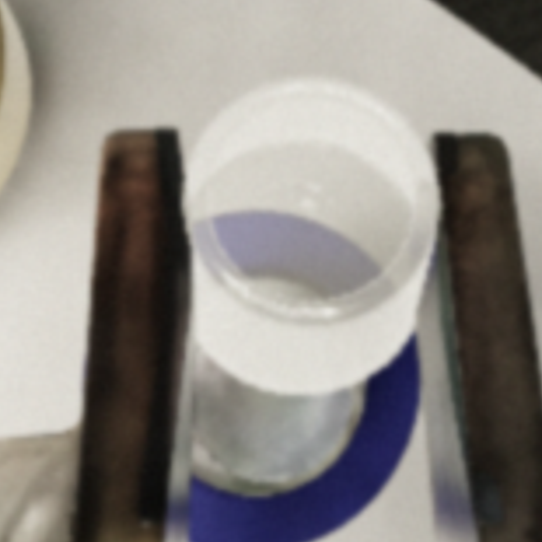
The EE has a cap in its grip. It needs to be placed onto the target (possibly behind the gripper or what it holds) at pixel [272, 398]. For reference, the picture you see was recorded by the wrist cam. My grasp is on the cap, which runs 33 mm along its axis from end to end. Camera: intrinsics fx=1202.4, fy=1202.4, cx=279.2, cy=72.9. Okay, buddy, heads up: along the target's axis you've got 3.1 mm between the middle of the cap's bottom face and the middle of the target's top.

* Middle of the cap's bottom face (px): [300, 263]
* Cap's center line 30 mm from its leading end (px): [310, 203]
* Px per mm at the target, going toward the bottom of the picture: 9.7
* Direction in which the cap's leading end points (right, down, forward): [-0.01, 0.32, 0.95]
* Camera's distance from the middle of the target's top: 13.3 cm
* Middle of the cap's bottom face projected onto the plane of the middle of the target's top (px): [298, 264]
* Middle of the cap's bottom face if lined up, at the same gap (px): [273, 400]
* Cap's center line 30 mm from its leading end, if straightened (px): [330, 243]
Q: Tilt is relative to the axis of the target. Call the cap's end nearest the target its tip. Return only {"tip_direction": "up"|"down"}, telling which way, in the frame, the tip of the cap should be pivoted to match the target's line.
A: {"tip_direction": "up"}
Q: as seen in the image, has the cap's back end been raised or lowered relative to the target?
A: it's been raised.
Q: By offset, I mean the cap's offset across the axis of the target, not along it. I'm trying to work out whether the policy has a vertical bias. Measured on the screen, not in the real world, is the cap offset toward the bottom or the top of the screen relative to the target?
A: Top
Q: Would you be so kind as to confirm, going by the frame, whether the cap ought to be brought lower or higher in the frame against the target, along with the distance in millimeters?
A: Lower, 14 mm
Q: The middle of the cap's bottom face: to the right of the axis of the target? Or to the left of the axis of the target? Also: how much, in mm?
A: Right, 3 mm
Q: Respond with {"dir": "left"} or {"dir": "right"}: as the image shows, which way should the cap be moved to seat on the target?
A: {"dir": "left"}
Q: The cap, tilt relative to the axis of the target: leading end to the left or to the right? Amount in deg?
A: Right, 3°
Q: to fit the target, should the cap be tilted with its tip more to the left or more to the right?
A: left
